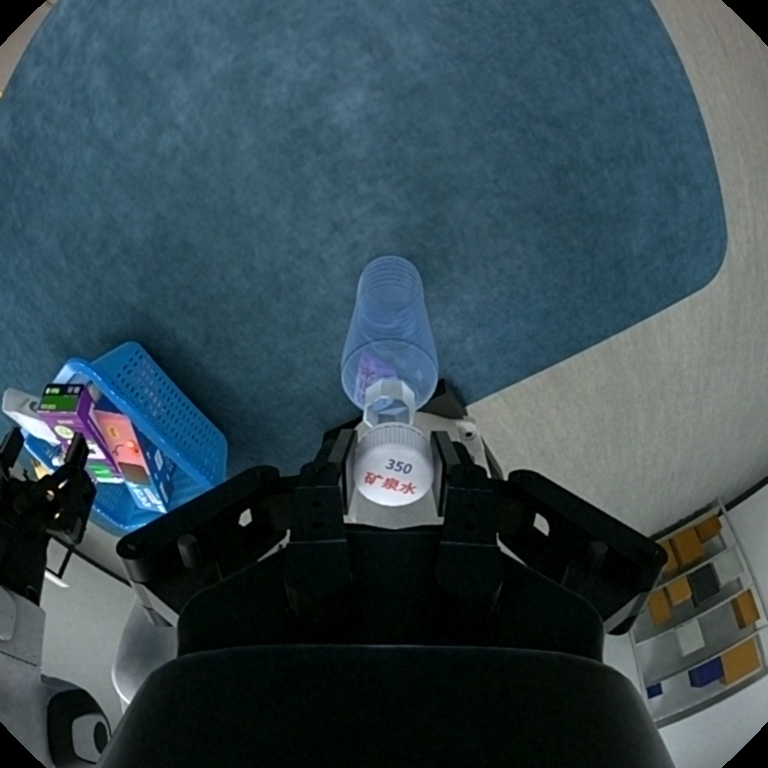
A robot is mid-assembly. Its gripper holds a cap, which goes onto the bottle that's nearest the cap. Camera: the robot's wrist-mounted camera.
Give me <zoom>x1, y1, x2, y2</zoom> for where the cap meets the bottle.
<zoom>300, 320, 490, 510</zoom>
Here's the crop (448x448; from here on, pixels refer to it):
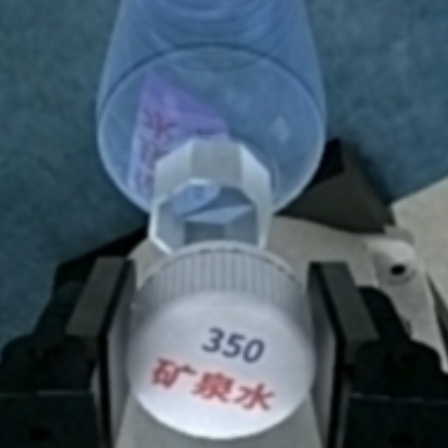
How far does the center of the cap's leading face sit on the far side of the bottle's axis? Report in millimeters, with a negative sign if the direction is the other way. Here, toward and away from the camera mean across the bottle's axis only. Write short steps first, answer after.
Leading end at (221, 315), bottle at (209, 225)
Gap along the axis ≈ 29.8 mm
Pushed straight on, it lands at (221, 207)
Its miss has a component of 17.9 px towards the camera
Scale that way ≈ 3.43 px/mm
Offset = 17.9 / 3.43 = 5.2 mm
Answer: -5.2
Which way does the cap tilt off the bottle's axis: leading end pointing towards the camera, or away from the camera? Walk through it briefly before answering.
If it were straight, the cap would be seen about 50° from end-on
It's seen about 36° from end-on
Its rear end leans 50 - 36 = 14° towards the camera, so its leading end points away from the camera
Answer: away
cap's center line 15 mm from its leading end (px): (220, 366)
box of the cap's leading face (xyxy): [132, 239, 309, 382]
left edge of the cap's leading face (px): (132, 314)
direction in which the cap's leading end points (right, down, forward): [0.03, -0.42, 0.91]
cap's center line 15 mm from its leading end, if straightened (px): (221, 380)
